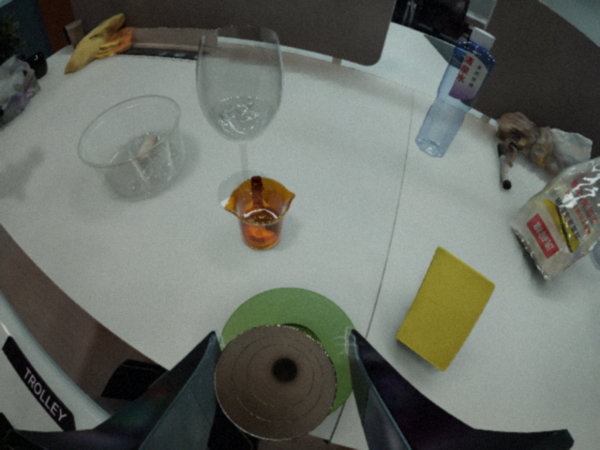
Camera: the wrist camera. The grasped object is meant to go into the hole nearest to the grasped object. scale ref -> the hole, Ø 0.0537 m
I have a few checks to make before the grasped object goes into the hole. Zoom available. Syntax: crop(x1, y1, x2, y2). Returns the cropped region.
crop(200, 240, 410, 450)
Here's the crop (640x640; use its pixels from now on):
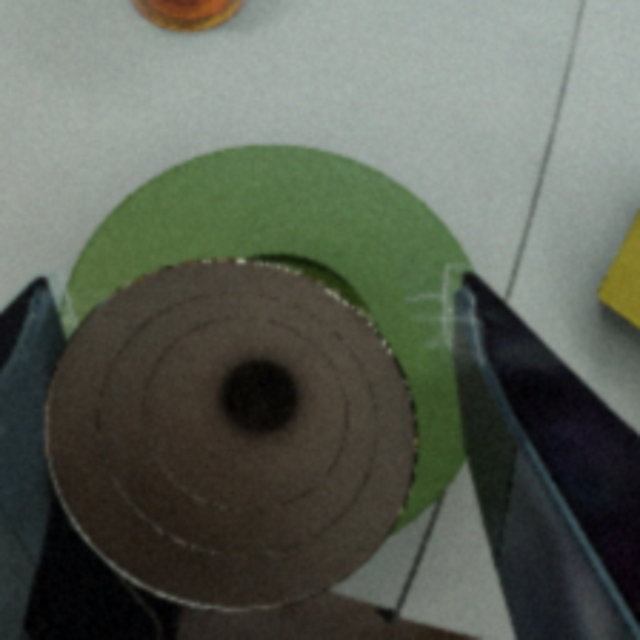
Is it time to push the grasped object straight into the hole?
No. Tilt the grasped object's top 7° to the right and 10° toward the top of the picture, pivoting on its lower end. Shift the grasped object 1 mm to the left and 4 mm toward the top of the picture. Then push it straight in.
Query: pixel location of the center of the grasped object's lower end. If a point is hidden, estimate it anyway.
(282, 362)
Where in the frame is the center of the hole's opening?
(277, 349)
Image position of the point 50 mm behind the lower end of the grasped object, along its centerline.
(269, 381)
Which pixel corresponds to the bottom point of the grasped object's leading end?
(282, 459)
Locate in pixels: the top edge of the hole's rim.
(278, 253)
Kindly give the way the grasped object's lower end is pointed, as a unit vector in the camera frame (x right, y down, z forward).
[0.02, 0.39, 0.92]
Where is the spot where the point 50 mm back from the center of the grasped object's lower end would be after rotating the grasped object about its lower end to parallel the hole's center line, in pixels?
(299, 338)
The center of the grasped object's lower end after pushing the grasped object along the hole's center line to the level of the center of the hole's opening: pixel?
(280, 365)
